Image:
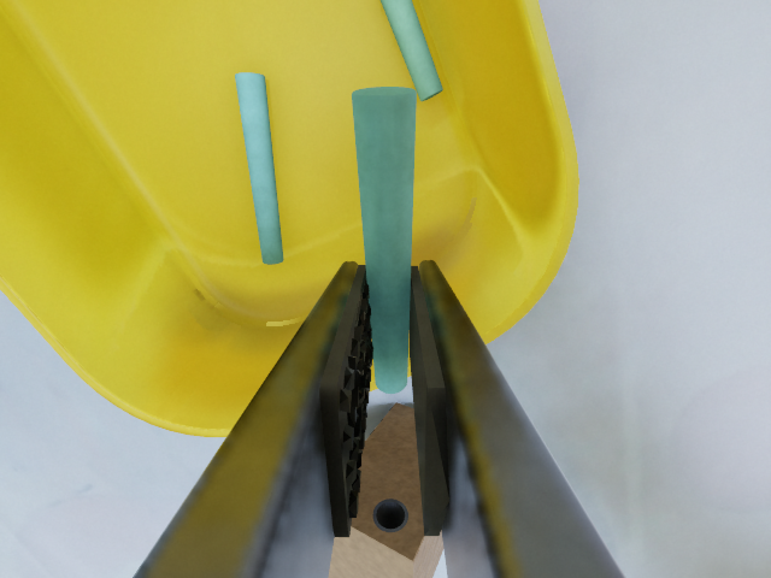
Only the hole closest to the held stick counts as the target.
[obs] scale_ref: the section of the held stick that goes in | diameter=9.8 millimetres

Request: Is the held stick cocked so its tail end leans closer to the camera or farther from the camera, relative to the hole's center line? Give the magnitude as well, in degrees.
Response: 15° closer

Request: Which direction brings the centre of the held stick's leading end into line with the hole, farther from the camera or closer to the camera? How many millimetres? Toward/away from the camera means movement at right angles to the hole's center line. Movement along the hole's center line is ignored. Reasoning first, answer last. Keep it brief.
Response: Leading end at (391, 381), hole at (390, 514)
Gap along the axis ≈ 65.1 mm
Pushed straight in, it lands at (392, 538)
Its miss has a component of 23.6 px closer to the camera
Scale that way ≈ 2.71 px/mm
Offset = 23.6 / 2.71 = 8.7 mm
Answer: 8.7 mm farther

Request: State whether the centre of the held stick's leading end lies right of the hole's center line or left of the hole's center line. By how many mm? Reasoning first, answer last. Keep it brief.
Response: Leading end at (391, 381), hole at (390, 514)
Gap along the axis ≈ 65.1 mm
Pushed straight in, it lands at (392, 538)
Its miss has a component of 1.6 px right
Scale that way ≈ 2.77 px/mm
Offset = 1.6 / 2.77 = 0.6 mm
Answer: 0.6 mm right

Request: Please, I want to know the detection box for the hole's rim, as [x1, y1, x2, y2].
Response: [376, 501, 404, 528]

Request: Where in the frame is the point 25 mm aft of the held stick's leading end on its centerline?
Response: (389, 314)

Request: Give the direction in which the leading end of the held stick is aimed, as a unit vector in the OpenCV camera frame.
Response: [0.03, 0.81, 0.59]

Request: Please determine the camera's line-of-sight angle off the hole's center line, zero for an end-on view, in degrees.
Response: 37

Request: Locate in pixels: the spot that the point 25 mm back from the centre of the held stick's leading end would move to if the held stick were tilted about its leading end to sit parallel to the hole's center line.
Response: (390, 300)

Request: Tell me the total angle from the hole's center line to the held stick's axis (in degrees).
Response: 15
